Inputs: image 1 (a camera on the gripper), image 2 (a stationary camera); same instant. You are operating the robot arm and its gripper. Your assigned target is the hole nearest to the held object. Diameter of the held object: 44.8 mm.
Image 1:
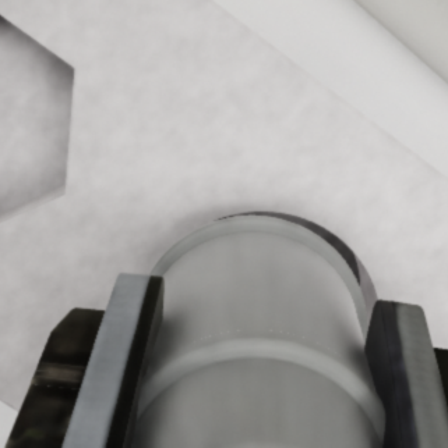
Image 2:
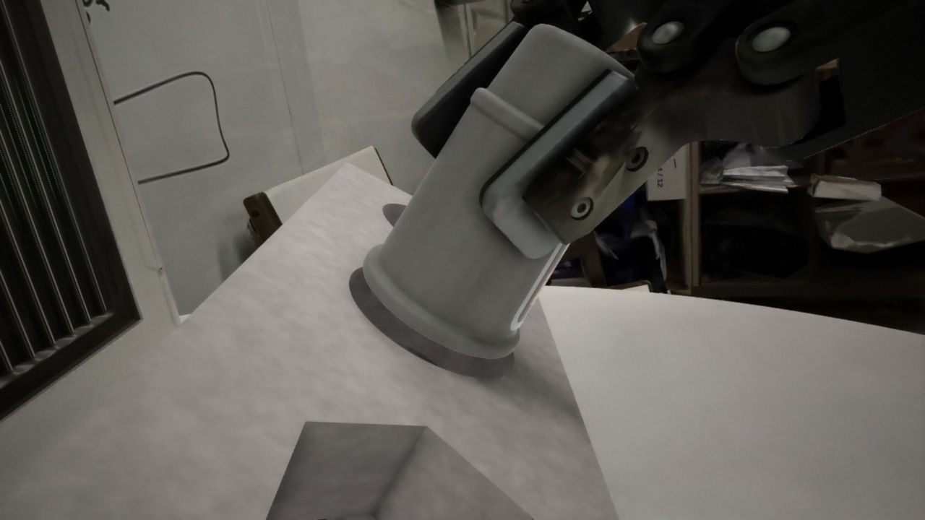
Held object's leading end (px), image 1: (250, 325)
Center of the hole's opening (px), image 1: (260, 329)
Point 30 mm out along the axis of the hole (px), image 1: (268, 398)
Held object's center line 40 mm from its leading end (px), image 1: (255, 428)
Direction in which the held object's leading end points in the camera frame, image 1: [-0.03, -0.16, 0.99]
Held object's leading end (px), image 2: (439, 304)
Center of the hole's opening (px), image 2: (434, 316)
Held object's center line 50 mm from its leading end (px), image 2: (541, 132)
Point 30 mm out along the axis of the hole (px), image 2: (489, 221)
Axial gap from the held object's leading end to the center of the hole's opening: 5 mm
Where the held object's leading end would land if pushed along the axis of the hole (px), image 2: (430, 320)
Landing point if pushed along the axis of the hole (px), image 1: (250, 315)

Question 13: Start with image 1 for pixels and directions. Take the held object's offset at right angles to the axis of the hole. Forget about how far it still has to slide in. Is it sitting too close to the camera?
Yes

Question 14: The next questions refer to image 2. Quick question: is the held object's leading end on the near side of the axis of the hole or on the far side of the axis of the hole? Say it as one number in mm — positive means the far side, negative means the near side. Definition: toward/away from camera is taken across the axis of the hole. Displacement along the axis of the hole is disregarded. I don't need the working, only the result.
-4

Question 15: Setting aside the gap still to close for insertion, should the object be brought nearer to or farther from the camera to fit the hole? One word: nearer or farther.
farther

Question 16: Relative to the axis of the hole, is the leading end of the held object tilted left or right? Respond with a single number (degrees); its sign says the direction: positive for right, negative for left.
-1
